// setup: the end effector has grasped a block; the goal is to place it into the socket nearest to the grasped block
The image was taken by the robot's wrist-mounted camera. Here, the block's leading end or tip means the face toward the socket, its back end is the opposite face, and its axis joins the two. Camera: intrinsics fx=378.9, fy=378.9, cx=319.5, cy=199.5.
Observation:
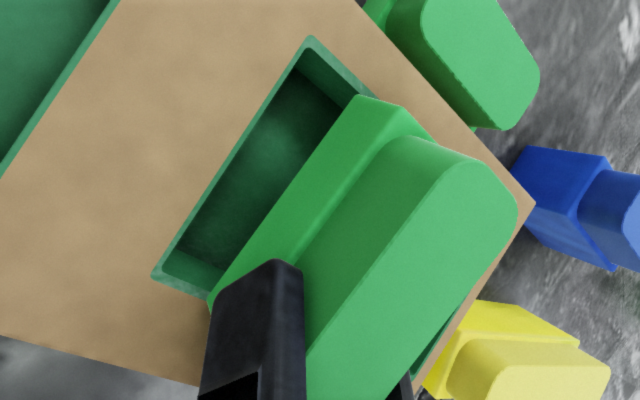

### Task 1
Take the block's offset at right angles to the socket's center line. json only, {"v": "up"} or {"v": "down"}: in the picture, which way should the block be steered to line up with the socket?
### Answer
{"v": "up"}

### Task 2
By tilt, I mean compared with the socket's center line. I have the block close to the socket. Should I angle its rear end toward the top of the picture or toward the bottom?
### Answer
Top

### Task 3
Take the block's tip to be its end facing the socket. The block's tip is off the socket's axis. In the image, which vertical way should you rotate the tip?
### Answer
Down

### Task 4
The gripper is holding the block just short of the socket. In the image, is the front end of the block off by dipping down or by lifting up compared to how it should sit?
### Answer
up

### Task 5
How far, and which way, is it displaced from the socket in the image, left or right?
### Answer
8.4 mm right
